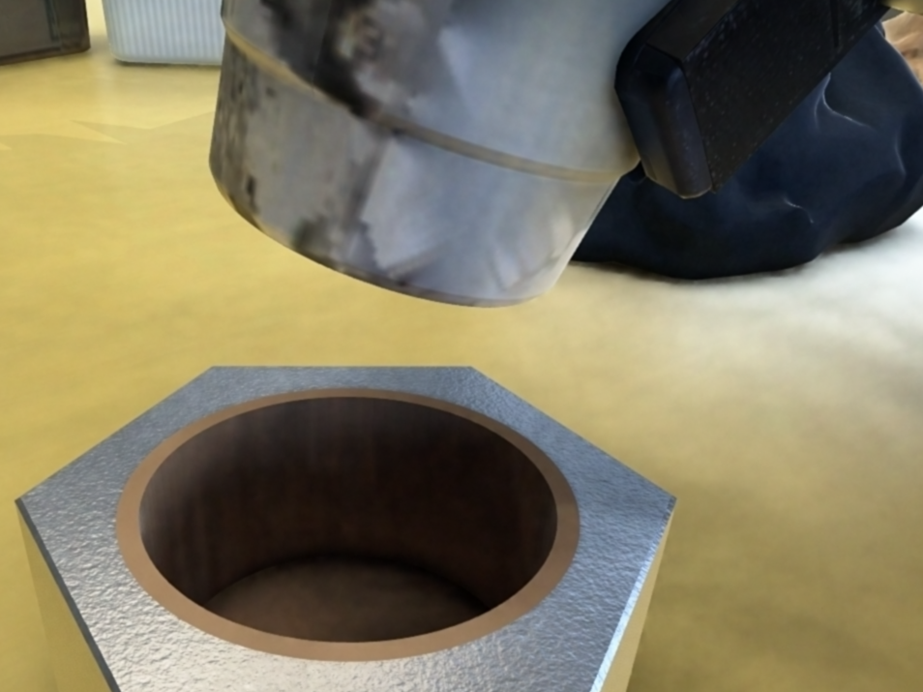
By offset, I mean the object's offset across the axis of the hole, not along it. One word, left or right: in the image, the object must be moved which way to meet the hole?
left

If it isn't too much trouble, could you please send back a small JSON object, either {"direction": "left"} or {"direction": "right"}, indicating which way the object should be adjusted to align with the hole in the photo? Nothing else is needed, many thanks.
{"direction": "left"}

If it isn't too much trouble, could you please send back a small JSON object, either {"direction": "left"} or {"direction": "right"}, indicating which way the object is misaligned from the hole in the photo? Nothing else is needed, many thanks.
{"direction": "right"}

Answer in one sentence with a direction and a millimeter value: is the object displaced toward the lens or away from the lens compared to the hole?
It is displaced 11.0 mm away from the lens.

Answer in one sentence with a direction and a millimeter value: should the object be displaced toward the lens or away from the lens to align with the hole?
It should be displaced 11.0 mm toward the lens.

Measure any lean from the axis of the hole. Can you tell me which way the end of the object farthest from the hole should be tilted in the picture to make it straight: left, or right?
Left

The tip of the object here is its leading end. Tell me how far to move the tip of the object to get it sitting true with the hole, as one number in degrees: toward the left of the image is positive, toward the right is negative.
-17°

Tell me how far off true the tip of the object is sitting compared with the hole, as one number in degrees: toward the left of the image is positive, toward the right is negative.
17°
